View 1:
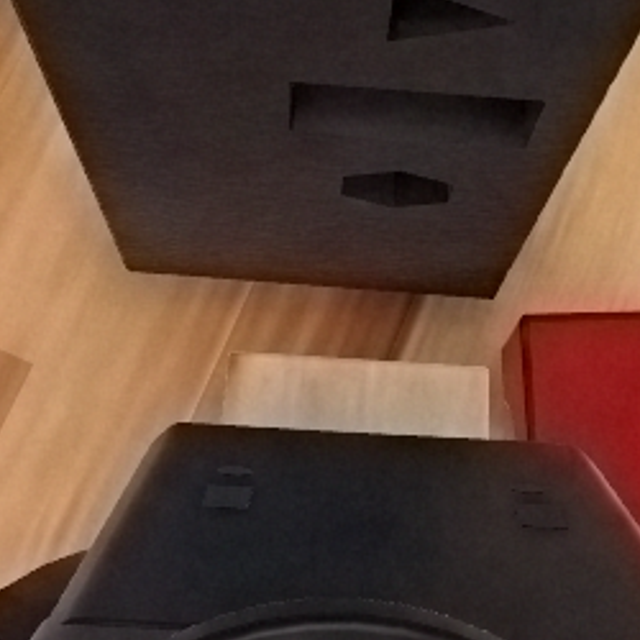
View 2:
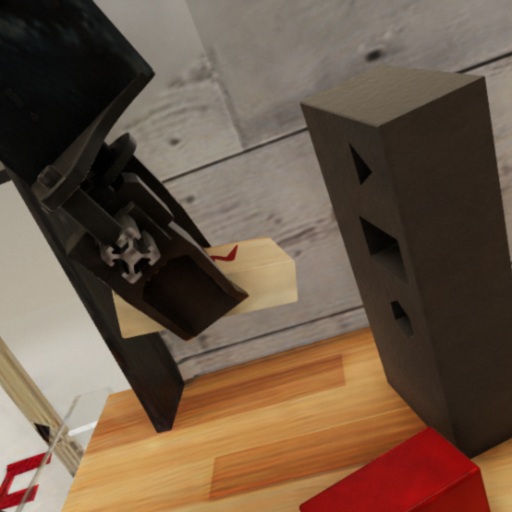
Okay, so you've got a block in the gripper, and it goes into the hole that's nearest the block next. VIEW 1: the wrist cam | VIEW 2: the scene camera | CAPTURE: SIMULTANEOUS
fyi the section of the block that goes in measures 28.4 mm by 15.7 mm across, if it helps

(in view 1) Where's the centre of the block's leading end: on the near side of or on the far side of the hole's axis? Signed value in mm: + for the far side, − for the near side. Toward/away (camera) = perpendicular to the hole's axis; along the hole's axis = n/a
-8.5
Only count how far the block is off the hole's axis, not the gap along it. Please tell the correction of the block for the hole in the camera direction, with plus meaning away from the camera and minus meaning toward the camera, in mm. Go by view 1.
+8.5 mm
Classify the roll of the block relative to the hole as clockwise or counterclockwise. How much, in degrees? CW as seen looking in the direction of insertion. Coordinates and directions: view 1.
Counterclockwise, 0.8°
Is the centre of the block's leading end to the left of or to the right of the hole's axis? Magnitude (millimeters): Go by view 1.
Left, 4.7 mm
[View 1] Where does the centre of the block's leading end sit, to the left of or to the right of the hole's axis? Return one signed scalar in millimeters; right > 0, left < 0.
-4.7
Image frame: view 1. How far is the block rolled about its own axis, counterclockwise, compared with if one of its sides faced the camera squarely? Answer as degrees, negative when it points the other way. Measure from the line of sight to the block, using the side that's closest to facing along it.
-0.9
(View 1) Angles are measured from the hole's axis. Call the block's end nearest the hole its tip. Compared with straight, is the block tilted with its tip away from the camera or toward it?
It's tilted with its tip away from the camera.
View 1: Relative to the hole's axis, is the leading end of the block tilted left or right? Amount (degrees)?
Left, 0.8°
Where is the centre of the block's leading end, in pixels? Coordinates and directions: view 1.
(355, 384)
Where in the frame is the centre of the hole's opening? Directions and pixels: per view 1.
(412, 116)
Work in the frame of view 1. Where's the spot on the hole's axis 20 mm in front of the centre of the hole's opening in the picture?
(403, 272)
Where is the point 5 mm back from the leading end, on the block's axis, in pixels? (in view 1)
(353, 425)
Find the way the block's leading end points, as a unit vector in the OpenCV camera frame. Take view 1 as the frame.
[0.06, -0.80, 0.60]
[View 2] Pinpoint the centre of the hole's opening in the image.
(383, 249)
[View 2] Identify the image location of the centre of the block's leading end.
(284, 267)
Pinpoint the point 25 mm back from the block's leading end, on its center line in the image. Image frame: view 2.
(216, 279)
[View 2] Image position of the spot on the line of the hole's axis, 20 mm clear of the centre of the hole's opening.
(334, 273)
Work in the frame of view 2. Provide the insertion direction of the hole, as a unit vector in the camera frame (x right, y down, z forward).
[0.89, -0.44, 0.07]
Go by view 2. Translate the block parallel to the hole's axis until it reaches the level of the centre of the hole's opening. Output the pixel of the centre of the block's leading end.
(371, 225)
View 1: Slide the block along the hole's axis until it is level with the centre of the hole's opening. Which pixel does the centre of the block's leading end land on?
(375, 90)
